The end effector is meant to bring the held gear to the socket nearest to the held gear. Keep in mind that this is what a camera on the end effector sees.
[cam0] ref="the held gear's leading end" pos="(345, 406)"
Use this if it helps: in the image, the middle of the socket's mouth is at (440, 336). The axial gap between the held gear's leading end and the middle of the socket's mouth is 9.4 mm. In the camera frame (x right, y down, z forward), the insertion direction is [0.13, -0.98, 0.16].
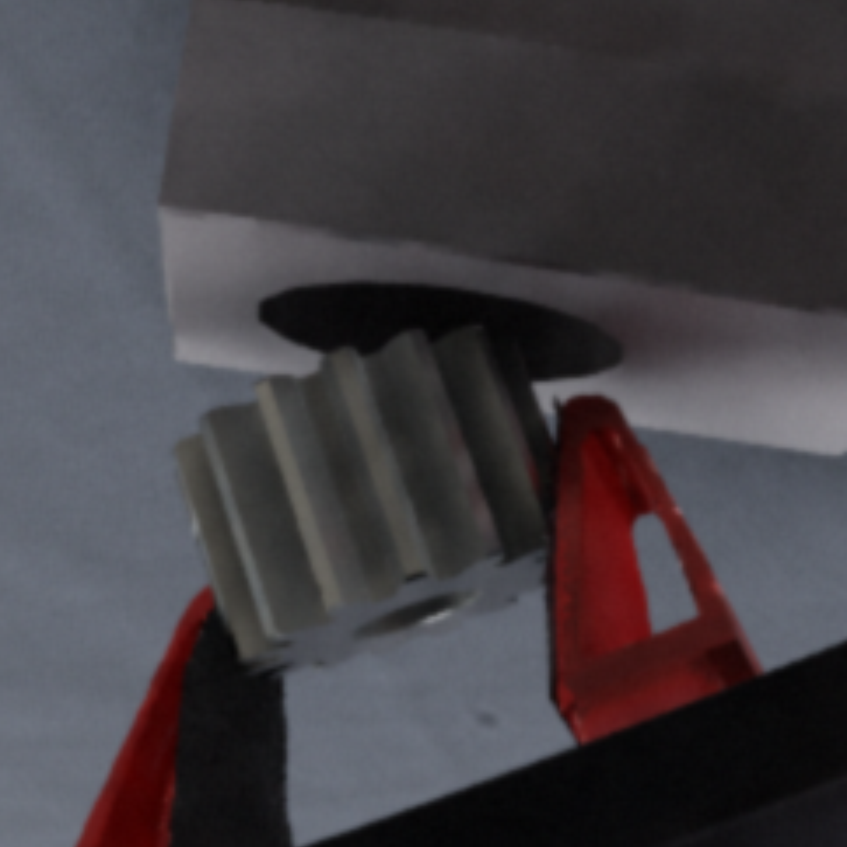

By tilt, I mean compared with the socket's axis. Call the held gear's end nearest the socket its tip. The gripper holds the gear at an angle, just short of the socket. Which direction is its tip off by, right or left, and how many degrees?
Left, 25.5 degrees
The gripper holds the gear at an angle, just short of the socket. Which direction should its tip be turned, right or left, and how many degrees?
Right, 25.5 degrees
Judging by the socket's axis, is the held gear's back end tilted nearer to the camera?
Yes
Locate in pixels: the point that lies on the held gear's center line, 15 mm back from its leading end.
(386, 526)
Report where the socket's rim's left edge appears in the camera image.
(256, 313)
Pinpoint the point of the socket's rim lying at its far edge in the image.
(431, 376)
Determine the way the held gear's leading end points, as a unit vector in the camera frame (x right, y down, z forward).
[-0.31, -0.91, 0.26]
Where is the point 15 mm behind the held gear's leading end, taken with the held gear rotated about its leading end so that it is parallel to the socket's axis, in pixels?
(328, 534)
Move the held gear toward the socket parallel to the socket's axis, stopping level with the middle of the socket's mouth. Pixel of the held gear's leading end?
(355, 328)
